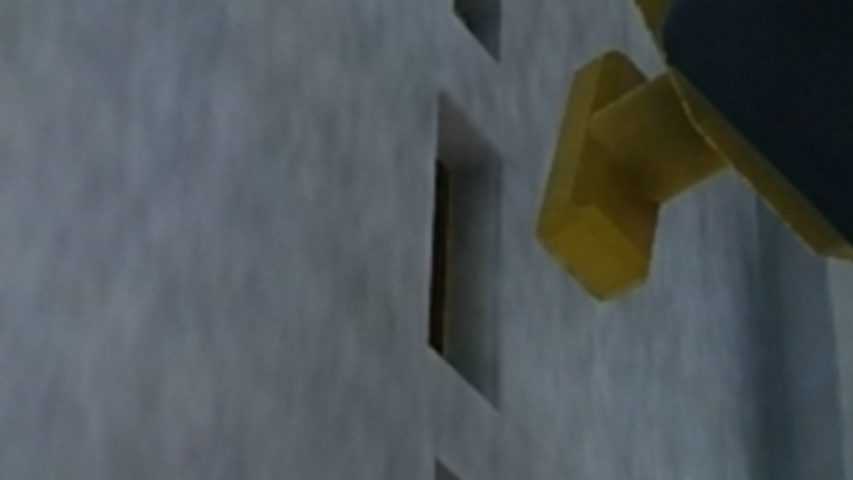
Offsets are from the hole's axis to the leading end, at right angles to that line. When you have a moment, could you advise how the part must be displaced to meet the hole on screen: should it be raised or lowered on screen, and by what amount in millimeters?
Lowered, 1.6 mm
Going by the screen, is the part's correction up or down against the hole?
The correction is down on the screen.
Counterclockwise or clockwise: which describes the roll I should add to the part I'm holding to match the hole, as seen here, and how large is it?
Counterclockwise, 21°.
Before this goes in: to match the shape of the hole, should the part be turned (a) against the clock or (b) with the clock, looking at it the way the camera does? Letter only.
a
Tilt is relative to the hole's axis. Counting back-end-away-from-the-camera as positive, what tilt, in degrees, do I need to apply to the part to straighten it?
5 degrees
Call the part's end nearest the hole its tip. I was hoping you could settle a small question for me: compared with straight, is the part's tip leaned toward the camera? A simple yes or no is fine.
No
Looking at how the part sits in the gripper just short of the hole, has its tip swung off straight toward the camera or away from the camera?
Its tip has swung 5° away from the camera.
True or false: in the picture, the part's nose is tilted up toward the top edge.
False
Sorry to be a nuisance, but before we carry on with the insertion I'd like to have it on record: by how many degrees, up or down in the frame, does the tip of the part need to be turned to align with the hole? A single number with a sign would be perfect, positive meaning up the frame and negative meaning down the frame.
+13°
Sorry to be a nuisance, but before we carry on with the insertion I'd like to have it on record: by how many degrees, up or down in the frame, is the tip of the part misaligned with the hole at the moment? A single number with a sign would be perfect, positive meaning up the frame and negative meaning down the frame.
-13°
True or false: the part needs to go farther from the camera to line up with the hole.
True
